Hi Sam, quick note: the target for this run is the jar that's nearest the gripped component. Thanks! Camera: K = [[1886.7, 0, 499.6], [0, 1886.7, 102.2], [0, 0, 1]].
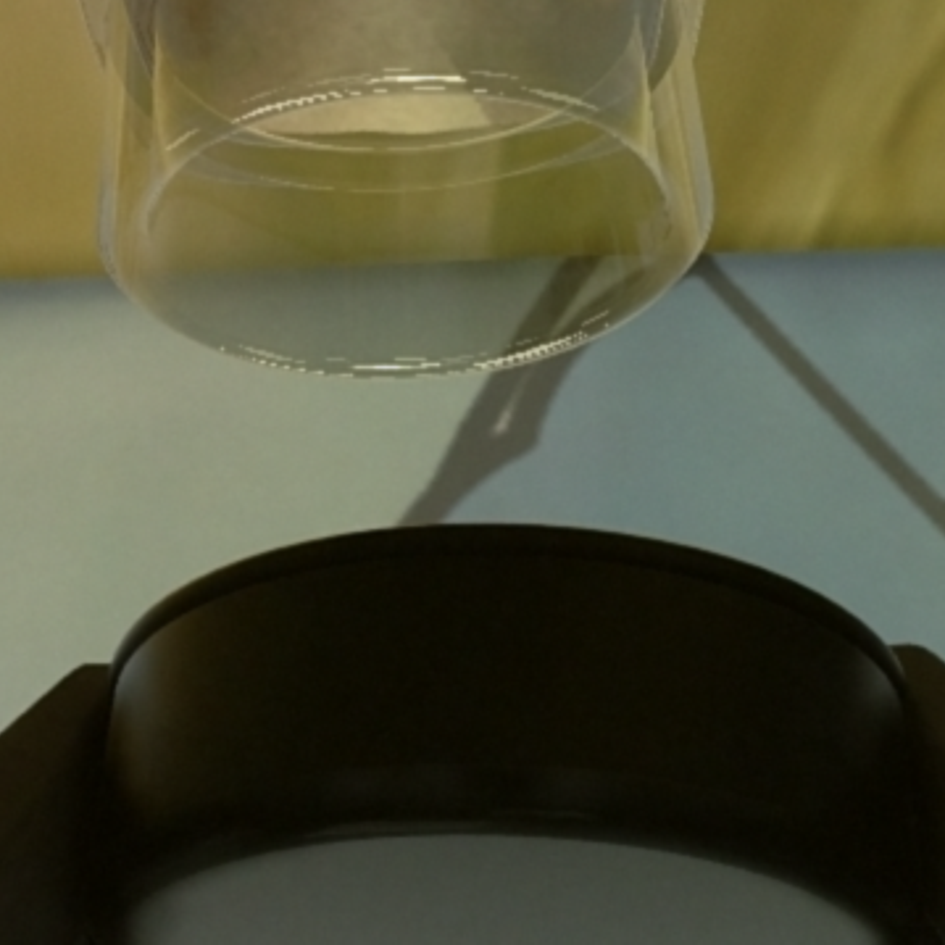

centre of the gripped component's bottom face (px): [508, 709]
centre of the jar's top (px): [412, 253]
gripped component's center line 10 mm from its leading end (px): [503, 896]
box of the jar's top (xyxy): [100, 76, 716, 388]
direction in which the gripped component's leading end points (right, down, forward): [0.03, -0.76, 0.65]
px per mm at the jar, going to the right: 16.4
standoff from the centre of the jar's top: 27 mm
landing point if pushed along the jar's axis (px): [473, 283]
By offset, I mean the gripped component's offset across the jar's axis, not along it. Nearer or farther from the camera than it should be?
farther
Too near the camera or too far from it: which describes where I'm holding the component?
Too far from it.
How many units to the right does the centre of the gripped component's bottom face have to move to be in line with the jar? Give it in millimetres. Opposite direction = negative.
-4
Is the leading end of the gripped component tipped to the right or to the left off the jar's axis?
right
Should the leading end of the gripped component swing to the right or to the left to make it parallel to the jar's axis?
left
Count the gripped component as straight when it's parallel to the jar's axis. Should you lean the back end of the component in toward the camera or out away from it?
away
